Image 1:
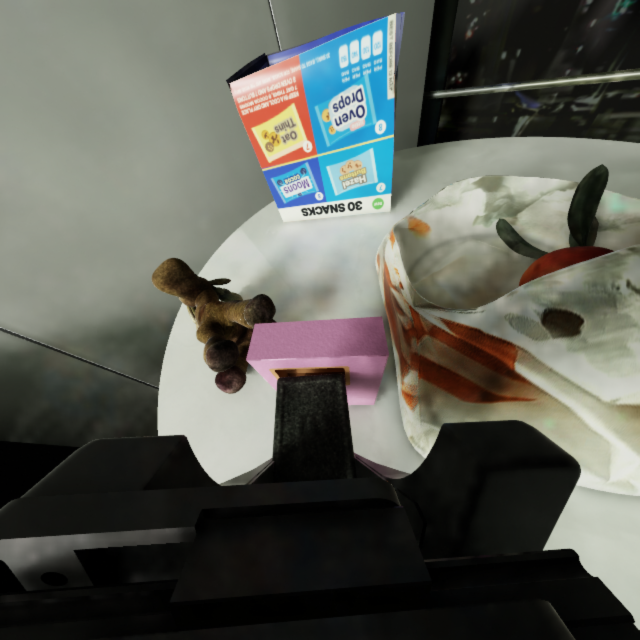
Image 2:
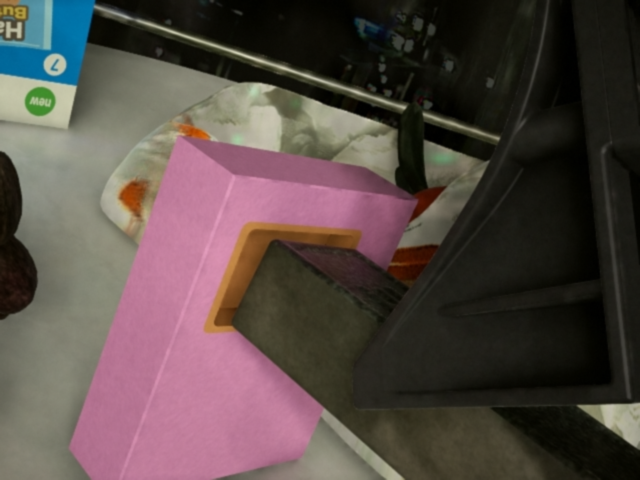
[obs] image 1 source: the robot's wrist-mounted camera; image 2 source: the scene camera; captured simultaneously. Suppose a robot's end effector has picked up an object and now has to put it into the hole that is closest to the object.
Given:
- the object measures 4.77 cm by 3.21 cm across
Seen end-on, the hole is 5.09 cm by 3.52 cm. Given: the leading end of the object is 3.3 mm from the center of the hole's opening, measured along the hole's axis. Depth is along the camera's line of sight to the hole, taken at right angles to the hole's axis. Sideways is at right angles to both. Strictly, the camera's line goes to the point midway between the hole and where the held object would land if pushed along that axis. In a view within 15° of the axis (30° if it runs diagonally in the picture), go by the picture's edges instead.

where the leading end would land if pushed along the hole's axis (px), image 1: [312, 377]
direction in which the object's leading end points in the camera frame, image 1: [-0.05, -0.82, 0.56]

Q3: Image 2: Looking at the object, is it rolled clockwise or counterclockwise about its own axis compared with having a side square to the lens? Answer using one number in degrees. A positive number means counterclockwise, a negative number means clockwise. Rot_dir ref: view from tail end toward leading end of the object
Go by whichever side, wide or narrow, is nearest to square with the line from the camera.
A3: 20
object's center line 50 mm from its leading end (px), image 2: [405, 370]
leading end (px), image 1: [312, 381]
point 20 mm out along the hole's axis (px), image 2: [326, 309]

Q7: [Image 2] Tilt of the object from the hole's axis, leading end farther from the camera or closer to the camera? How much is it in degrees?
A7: closer, 4°
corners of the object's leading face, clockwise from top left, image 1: [277, 376], [344, 372], [342, 385], [285, 389]
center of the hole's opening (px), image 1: [312, 377]

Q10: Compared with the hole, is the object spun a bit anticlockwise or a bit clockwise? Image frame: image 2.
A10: clockwise

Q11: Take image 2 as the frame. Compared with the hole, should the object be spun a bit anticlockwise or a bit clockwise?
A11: anticlockwise
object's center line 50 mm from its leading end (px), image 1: [314, 459]

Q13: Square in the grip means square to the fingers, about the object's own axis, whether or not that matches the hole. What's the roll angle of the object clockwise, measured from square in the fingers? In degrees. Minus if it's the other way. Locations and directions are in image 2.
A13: -4
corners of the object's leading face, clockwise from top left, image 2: [269, 236], [354, 247], [314, 322], [226, 323]

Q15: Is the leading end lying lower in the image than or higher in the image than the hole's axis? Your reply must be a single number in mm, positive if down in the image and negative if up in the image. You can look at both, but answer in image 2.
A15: 0
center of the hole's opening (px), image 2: [287, 278]
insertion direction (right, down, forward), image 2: [-0.65, -0.47, 0.60]
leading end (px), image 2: [294, 283]
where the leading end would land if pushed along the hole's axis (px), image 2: [288, 278]
